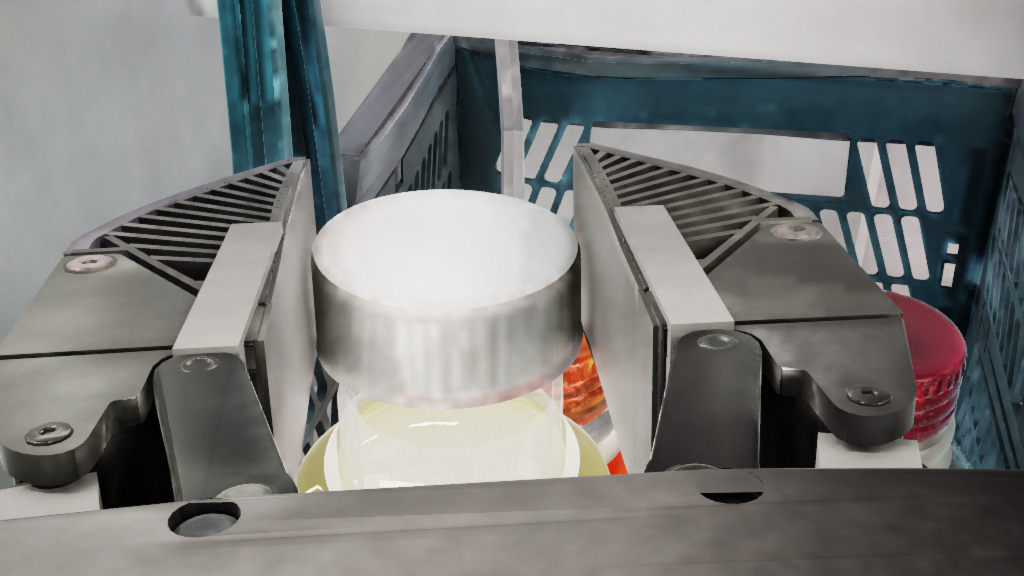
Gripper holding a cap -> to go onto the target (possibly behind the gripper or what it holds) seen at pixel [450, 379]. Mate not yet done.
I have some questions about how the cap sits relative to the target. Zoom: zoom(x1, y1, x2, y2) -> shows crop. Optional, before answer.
zoom(310, 206, 680, 576)
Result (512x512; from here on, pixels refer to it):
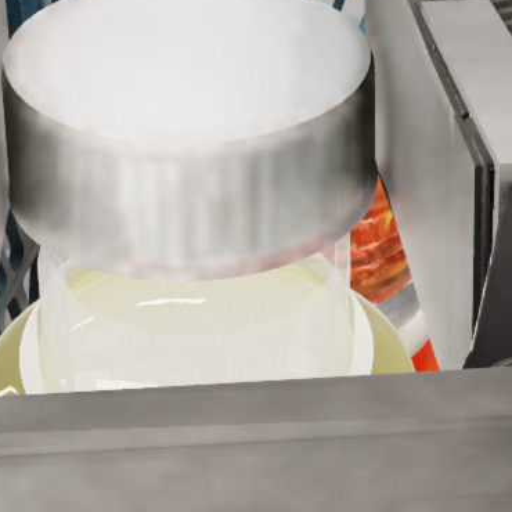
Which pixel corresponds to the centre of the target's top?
(194,240)
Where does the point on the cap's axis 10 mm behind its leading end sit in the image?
(190,98)
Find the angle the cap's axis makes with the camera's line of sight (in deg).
60
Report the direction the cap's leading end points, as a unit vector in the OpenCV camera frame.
[0.00, 0.89, 0.46]
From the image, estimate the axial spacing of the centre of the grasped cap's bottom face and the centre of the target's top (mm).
5.2
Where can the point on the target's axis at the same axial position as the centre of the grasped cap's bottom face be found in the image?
(193,201)
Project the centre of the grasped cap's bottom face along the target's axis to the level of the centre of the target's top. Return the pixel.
(194,219)
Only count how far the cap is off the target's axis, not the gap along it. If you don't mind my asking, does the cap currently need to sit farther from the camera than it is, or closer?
closer
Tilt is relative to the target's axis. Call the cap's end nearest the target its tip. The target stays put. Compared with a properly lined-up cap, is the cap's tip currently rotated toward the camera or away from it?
The tip is rotated 6° toward the camera.
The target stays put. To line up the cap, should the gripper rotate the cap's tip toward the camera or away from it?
Rotate the tip 6° away from the camera.
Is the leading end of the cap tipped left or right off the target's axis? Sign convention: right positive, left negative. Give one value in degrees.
0
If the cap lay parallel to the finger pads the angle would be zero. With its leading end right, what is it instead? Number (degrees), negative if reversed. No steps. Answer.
-1
